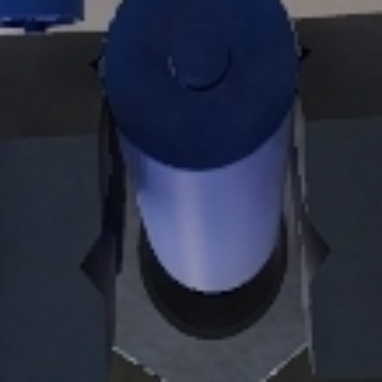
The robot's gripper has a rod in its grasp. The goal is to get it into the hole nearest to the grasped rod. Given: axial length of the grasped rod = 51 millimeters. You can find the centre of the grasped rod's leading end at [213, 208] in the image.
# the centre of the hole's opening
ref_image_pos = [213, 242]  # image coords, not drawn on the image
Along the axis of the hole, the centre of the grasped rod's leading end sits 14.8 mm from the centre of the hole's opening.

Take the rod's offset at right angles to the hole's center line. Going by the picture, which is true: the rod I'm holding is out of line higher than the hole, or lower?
higher
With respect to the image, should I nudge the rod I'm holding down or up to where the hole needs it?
down
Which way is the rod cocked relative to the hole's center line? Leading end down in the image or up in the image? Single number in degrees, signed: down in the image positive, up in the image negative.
13.1
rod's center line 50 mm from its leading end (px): [202, 53]
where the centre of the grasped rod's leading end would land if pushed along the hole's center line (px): [213, 202]
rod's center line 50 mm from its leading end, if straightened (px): [213, 243]
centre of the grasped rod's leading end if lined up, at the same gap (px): [213, 253]
